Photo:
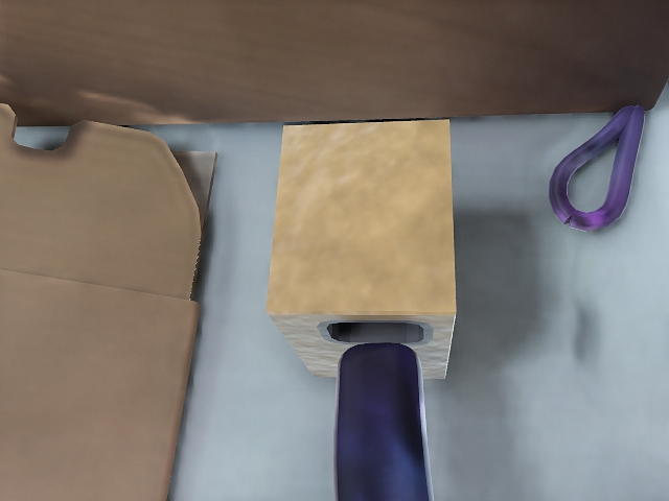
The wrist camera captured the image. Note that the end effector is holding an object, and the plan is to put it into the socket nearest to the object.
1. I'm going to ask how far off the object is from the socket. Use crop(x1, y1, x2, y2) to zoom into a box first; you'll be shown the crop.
crop(310, 271, 540, 501)
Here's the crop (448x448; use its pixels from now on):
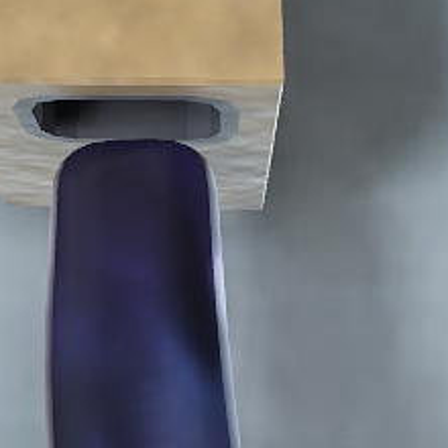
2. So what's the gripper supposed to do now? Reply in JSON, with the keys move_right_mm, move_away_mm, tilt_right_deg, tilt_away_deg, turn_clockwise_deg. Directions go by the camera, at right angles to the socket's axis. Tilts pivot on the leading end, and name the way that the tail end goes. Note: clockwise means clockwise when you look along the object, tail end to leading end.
{"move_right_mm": -0.6, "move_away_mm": -3.3, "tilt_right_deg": -3, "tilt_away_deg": 7, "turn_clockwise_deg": -1}
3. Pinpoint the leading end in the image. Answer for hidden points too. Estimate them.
(132, 150)
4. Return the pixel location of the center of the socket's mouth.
(127, 120)
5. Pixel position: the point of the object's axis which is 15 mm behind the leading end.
(138, 295)
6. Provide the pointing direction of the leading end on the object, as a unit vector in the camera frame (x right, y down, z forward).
[0.00, -0.86, 0.52]
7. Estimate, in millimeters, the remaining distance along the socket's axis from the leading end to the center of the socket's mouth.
2 mm
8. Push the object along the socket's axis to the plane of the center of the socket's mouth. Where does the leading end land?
(132, 129)
